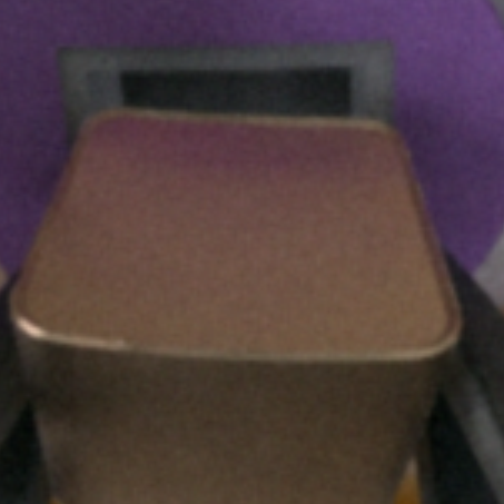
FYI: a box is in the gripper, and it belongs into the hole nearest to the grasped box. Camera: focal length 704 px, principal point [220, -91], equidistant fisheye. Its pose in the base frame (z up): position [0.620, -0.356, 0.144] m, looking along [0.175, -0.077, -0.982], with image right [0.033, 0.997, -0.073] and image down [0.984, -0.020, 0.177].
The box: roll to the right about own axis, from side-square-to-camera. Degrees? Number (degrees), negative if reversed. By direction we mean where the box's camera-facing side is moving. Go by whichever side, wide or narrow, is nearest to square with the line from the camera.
1
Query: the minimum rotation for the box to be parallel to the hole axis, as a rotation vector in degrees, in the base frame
[1, -4, 0]
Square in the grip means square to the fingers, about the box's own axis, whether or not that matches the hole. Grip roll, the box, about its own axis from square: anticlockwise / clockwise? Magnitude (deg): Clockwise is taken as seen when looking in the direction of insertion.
clockwise, 3 degrees
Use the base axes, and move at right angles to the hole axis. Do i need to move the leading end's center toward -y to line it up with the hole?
yes
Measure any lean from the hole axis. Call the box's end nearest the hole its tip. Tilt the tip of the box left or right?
Right
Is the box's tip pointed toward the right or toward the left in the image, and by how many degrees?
Toward the left, 2°
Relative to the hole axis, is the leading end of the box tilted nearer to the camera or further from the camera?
nearer
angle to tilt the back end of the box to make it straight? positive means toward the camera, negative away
+4°
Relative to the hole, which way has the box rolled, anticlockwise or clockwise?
clockwise
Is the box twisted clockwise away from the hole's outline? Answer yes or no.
Yes
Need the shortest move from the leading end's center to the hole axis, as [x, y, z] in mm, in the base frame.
[-0.4, -2.3, 0.0]
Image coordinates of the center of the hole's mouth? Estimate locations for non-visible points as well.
[229, 175]
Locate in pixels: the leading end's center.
[238, 216]
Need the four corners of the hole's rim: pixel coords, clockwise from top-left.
[83, 70], [368, 65], [360, 261], [110, 261]
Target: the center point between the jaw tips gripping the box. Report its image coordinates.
[235, 276]
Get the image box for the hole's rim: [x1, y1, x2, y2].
[83, 65, 368, 261]
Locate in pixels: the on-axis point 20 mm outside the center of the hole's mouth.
[221, 243]
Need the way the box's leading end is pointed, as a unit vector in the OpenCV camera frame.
[0.05, -0.24, 0.97]
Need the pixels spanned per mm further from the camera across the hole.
4.7
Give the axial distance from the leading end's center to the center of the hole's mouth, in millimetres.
12.2 mm
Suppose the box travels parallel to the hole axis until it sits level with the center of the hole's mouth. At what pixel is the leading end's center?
[242, 177]
